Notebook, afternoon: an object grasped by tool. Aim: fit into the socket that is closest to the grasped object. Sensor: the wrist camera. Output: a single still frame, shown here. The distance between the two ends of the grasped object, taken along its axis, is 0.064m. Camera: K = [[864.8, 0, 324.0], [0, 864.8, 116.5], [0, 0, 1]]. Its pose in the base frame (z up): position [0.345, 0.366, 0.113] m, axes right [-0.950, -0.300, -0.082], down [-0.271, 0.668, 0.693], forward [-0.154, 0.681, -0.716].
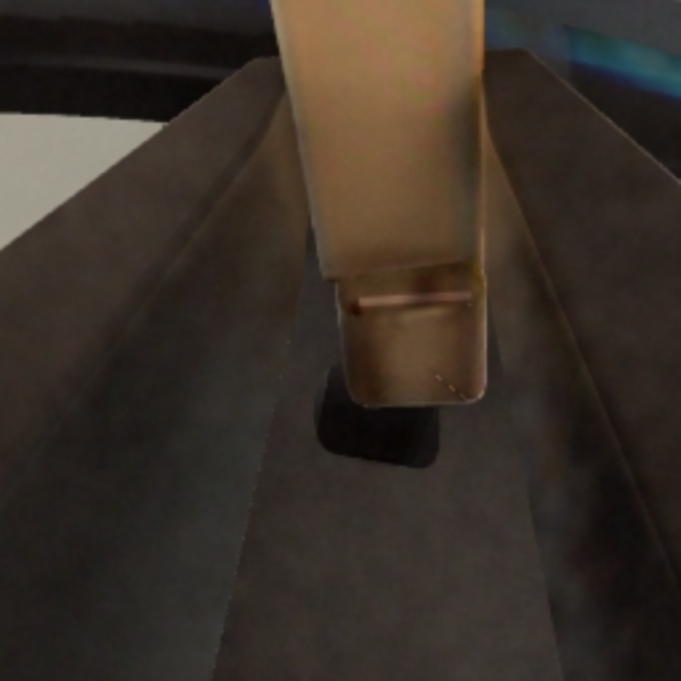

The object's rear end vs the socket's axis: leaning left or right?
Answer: left
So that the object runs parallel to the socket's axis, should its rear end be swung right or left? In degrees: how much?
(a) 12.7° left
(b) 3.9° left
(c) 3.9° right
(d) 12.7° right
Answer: d
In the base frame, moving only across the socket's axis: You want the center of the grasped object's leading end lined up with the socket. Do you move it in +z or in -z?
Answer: -z
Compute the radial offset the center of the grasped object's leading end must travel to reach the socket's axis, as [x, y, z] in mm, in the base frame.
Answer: [0.5, 0.1, -10.2]
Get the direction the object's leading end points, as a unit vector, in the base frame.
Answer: [-0.42, 0.91, 0.07]
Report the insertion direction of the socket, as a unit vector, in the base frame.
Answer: [-0.22, 0.98, 0.00]
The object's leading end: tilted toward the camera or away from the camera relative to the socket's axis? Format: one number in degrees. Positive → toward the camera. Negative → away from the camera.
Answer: 0.8
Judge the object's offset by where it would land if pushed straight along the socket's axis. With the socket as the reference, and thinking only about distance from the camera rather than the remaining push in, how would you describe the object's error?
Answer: Closer to the camera than the target
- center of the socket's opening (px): (377, 412)
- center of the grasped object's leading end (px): (414, 368)
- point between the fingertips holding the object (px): (406, 82)
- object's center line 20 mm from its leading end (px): (403, 248)
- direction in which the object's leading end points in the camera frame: [0.12, 0.76, 0.63]
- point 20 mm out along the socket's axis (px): (397, 338)
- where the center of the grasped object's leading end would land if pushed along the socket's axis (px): (377, 483)
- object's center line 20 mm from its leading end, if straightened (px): (448, 261)
